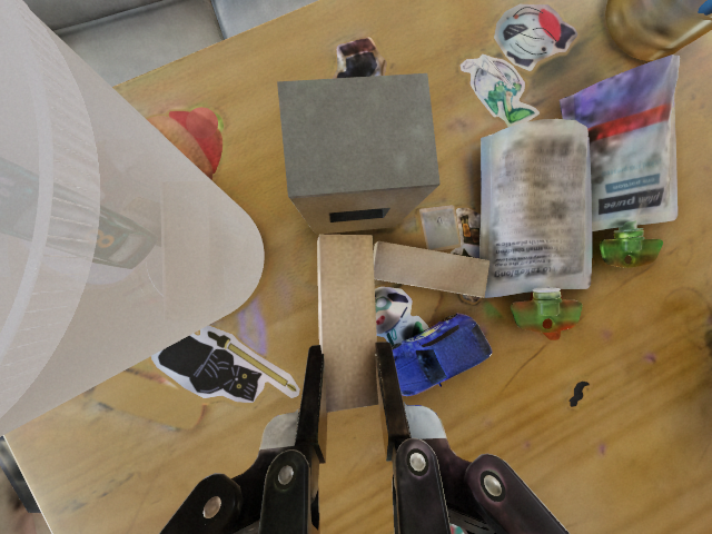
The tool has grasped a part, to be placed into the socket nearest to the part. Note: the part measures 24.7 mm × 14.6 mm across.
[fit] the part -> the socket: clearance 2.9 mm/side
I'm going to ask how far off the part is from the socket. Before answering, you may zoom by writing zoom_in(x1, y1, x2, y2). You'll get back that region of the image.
zoom_in(180, 130, 480, 430)
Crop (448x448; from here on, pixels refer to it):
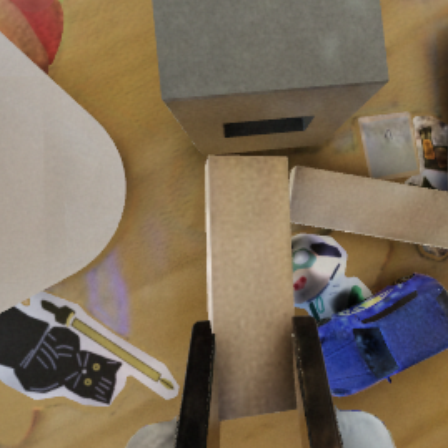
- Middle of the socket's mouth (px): (266, 127)
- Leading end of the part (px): (244, 160)
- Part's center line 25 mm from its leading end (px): (247, 238)
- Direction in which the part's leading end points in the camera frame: [-0.04, -1.00, 0.09]
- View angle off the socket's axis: 76°
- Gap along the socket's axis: 12.1 mm
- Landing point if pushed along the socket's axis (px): (241, 123)
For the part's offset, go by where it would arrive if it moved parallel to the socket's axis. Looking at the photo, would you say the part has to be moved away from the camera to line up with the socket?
Yes
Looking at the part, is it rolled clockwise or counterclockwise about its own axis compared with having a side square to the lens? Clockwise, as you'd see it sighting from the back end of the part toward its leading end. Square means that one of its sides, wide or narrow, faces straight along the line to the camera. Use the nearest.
Clockwise
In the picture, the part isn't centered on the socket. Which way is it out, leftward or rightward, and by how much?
Leftward, 8.3 mm
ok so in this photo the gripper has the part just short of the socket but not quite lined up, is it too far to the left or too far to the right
too far to the left
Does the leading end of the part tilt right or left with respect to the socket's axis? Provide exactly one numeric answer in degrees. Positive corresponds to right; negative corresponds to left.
4
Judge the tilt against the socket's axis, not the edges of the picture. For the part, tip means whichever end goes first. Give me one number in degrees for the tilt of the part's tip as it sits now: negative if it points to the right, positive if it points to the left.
-4°
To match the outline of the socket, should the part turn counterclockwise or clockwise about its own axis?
Counterclockwise
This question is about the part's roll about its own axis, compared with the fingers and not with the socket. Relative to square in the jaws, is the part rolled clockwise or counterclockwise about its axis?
Clockwise
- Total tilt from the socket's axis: 5°
